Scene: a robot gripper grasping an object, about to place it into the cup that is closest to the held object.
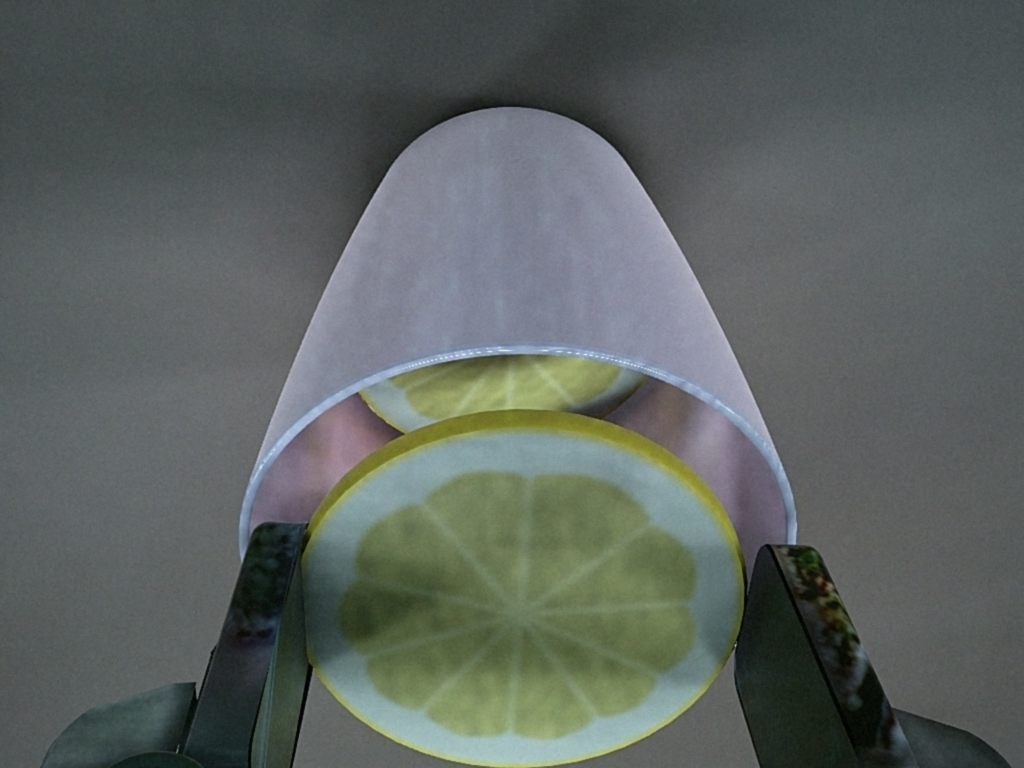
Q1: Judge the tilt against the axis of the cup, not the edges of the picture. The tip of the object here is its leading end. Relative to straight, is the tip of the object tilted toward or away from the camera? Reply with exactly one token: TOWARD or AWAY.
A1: AWAY
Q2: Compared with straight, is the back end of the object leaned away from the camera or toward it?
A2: Toward the camera
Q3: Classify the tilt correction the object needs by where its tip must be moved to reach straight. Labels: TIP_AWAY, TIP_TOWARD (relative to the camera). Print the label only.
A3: TIP_TOWARD
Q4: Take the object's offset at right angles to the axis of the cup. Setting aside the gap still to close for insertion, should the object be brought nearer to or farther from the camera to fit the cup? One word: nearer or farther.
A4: farther
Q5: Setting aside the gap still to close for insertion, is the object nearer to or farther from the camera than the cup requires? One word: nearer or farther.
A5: nearer
